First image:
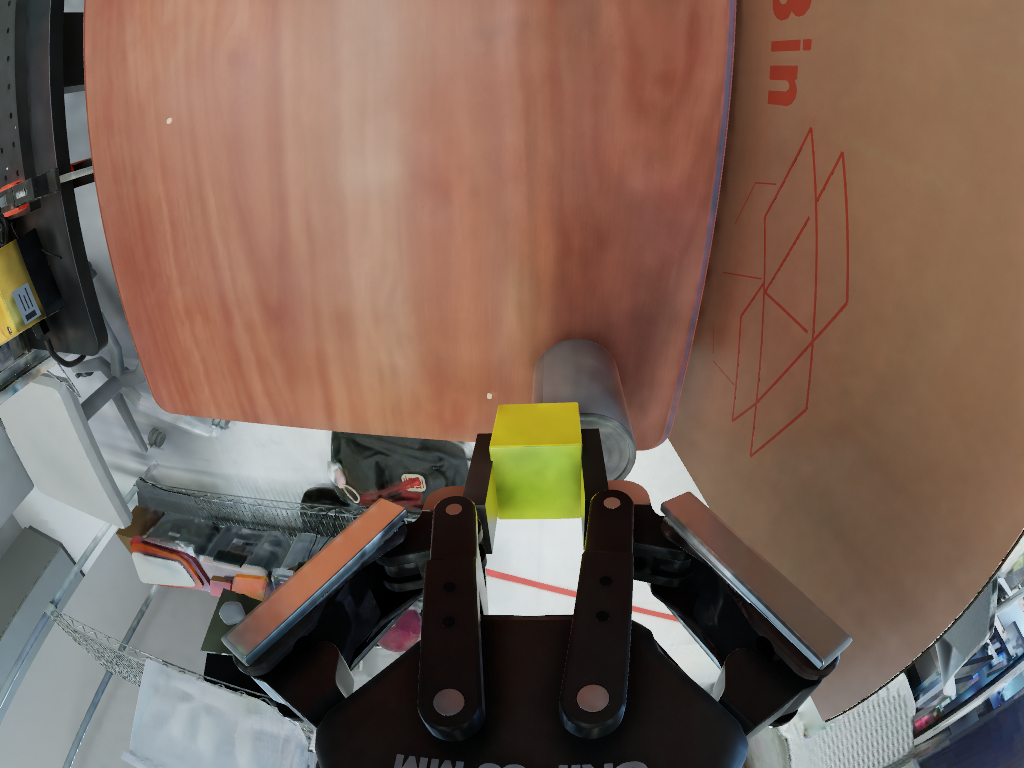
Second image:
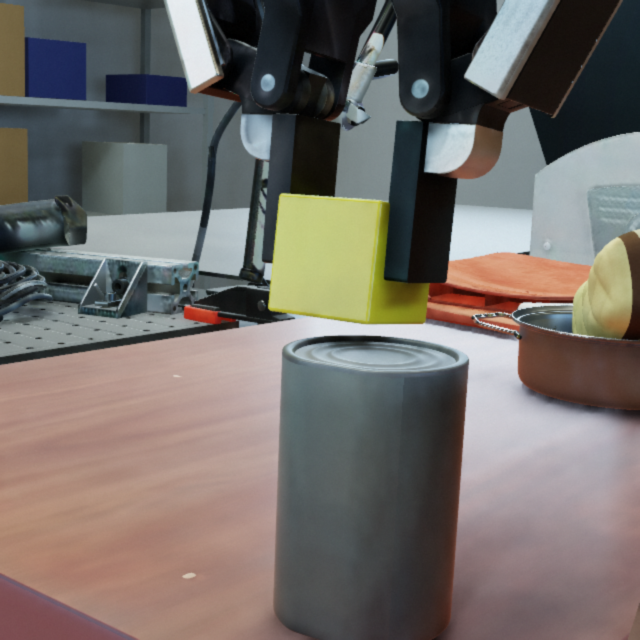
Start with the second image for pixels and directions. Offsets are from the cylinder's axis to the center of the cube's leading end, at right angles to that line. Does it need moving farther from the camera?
No.
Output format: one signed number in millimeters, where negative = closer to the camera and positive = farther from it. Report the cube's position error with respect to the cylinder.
20.5
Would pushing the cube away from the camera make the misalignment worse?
Yes
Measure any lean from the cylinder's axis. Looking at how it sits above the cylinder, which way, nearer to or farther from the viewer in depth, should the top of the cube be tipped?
Toward the viewer
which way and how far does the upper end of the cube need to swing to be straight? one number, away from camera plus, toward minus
-6°
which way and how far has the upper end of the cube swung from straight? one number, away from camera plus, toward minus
+6°
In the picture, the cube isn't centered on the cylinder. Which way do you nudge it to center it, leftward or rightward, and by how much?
Rightward, 7.0 mm
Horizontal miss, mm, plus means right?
-7.0 mm
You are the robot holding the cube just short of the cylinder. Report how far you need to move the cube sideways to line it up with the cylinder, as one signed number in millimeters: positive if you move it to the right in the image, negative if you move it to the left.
+7.0 mm
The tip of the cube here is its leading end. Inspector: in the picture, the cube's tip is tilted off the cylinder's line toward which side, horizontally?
Left
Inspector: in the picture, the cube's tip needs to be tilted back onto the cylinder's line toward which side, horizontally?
Right
